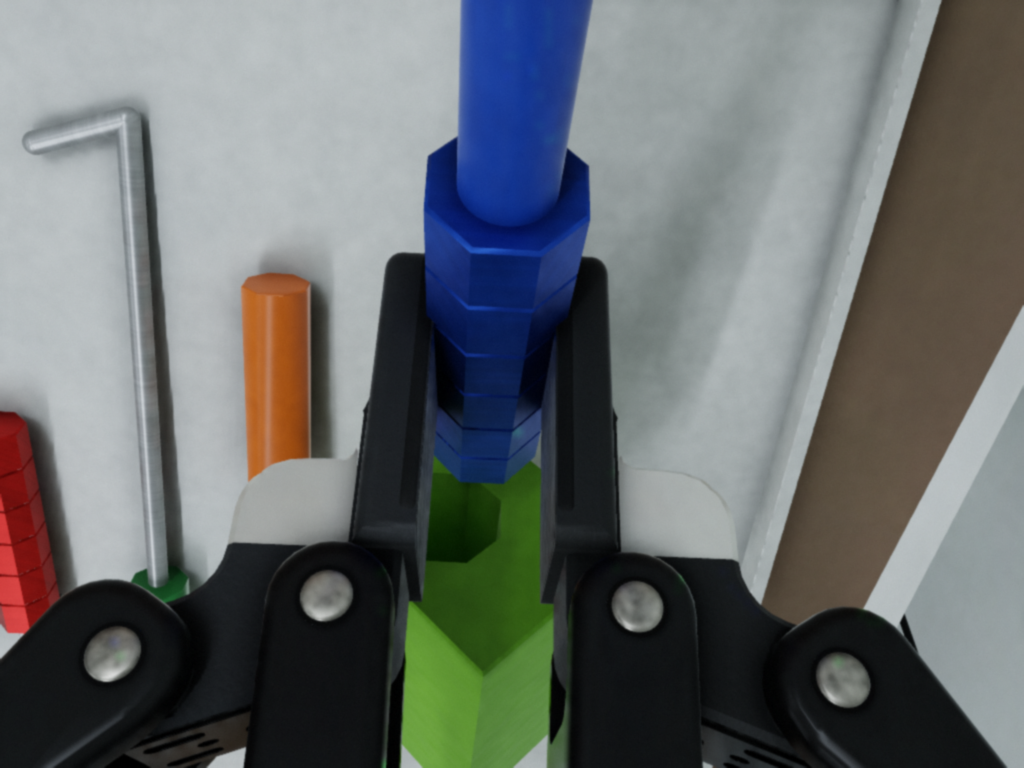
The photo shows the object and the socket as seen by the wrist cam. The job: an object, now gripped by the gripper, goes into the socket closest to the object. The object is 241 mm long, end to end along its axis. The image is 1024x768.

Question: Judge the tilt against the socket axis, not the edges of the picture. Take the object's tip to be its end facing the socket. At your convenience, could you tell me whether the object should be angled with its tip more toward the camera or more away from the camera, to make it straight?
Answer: Toward
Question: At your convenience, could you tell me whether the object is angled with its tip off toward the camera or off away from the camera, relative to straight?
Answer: Away
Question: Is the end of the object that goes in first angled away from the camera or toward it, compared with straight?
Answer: away
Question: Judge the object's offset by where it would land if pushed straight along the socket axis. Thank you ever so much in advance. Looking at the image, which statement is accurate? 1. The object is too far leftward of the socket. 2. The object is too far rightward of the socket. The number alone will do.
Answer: 2
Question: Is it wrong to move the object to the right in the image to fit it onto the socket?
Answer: Yes
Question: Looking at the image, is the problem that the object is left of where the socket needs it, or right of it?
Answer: It's right of it.
